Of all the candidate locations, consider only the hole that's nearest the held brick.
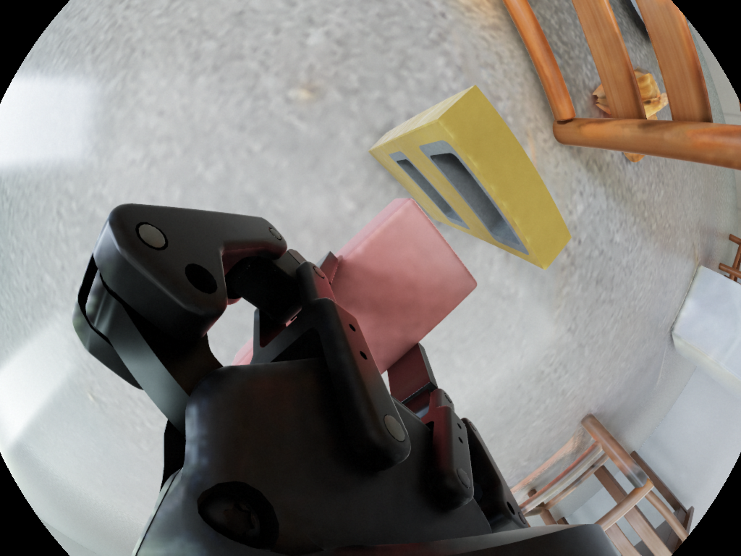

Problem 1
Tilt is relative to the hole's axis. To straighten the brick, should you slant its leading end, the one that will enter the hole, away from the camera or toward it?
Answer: toward
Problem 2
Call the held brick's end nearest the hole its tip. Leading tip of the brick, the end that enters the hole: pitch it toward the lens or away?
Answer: Toward the lens
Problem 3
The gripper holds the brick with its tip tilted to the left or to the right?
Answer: The tip is tilted to the right.
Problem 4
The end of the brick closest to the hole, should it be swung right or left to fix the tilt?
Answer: It should be swung left.
